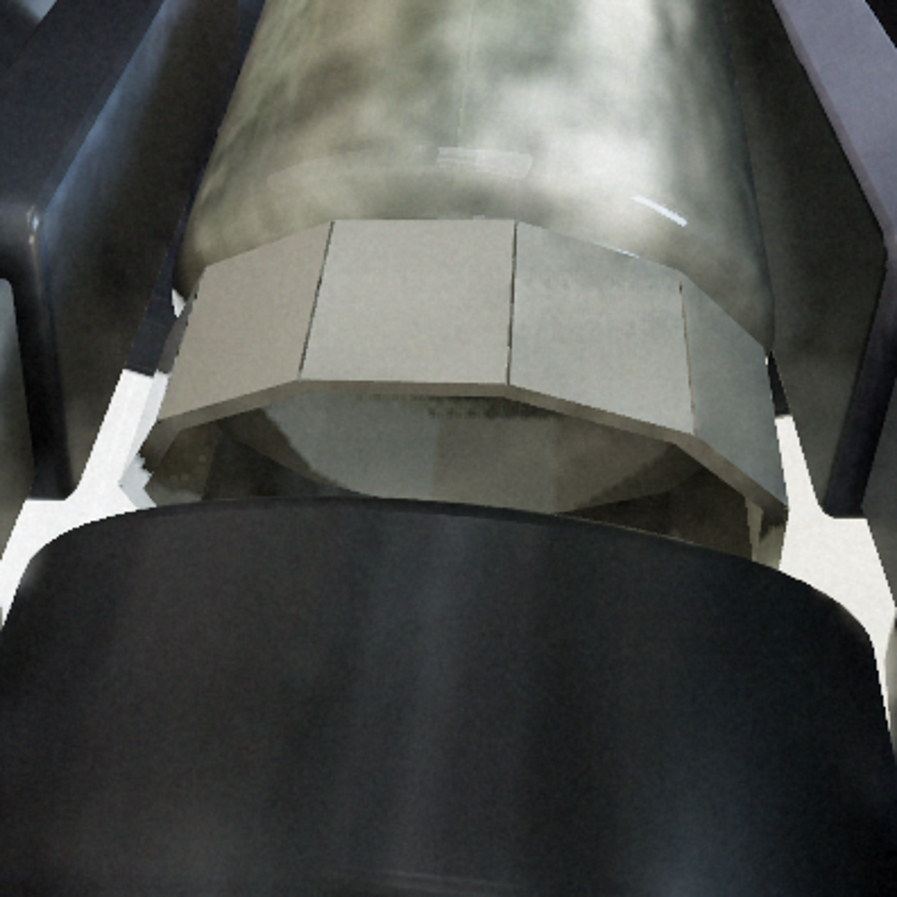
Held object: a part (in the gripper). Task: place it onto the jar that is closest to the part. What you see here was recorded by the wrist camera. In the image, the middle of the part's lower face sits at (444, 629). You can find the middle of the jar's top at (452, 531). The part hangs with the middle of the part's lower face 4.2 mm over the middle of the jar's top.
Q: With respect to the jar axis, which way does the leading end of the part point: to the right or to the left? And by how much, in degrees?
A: 0°

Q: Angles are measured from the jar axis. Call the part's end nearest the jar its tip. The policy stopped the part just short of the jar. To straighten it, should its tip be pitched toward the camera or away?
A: Its tip should be pitched away from the camera.

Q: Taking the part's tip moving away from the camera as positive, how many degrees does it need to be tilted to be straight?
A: 3°

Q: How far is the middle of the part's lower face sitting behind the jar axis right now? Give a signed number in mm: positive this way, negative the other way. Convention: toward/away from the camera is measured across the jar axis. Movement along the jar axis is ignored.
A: 0

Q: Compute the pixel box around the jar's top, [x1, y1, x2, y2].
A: [125, 379, 788, 635]

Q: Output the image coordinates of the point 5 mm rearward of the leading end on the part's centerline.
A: (433, 766)

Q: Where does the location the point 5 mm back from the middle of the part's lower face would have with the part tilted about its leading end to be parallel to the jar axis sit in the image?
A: (433, 765)

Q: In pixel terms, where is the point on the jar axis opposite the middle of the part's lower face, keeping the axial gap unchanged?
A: (444, 629)

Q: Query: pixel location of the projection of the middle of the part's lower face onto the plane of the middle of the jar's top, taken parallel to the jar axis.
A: (452, 531)

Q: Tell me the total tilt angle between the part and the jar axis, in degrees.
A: 3
